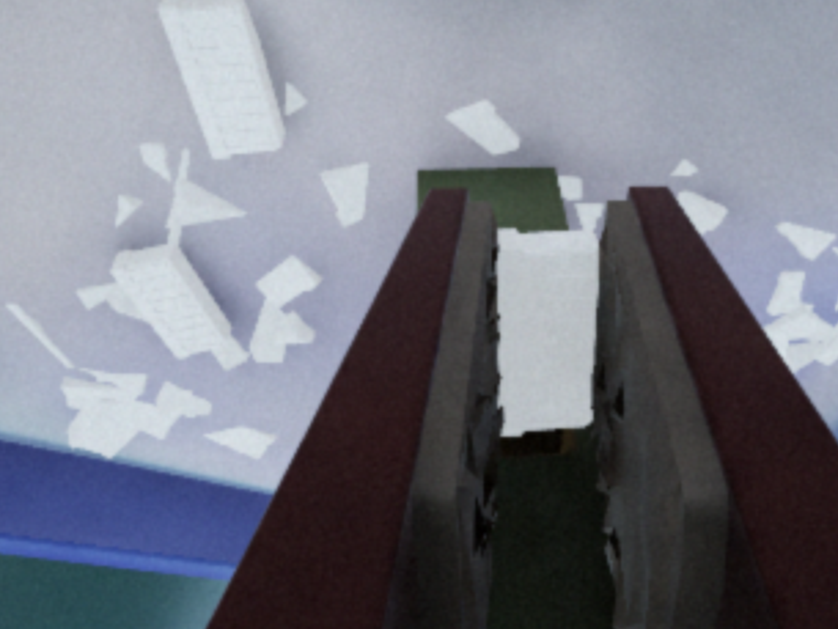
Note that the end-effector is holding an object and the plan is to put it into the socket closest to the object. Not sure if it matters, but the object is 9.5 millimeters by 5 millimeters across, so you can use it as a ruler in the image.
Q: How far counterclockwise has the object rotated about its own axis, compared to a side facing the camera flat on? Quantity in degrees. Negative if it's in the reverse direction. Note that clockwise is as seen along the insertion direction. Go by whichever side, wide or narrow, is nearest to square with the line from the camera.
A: 8.7
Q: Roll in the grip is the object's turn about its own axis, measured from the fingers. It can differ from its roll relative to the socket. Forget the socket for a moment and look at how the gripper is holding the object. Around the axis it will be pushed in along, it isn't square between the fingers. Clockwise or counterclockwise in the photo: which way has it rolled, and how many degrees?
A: counterclockwise, 7.2 degrees
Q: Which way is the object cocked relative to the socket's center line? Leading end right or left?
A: Right
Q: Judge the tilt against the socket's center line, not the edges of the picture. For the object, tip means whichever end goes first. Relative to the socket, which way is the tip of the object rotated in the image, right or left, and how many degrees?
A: Right, 3.9 degrees
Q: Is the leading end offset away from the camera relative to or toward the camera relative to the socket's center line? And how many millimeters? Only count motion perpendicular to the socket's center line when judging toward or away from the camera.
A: Away, 1 mm
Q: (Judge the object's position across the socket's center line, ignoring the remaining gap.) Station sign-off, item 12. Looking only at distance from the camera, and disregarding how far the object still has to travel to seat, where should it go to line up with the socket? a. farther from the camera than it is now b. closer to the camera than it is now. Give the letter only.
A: b
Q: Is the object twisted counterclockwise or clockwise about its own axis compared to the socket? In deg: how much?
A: Counterclockwise, 1.2°
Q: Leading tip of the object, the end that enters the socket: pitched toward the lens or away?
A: Toward the lens
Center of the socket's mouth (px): (520, 431)
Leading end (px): (543, 420)
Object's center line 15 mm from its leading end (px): (545, 291)
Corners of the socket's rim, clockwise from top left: (468, 411), (566, 407), (574, 452), (471, 457)
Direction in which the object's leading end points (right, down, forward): [0.02, 0.85, 0.52]
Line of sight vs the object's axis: 53.4°
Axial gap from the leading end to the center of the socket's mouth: 1 mm
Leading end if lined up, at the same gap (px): (520, 424)
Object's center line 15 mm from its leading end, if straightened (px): (555, 315)
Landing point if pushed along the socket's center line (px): (543, 427)
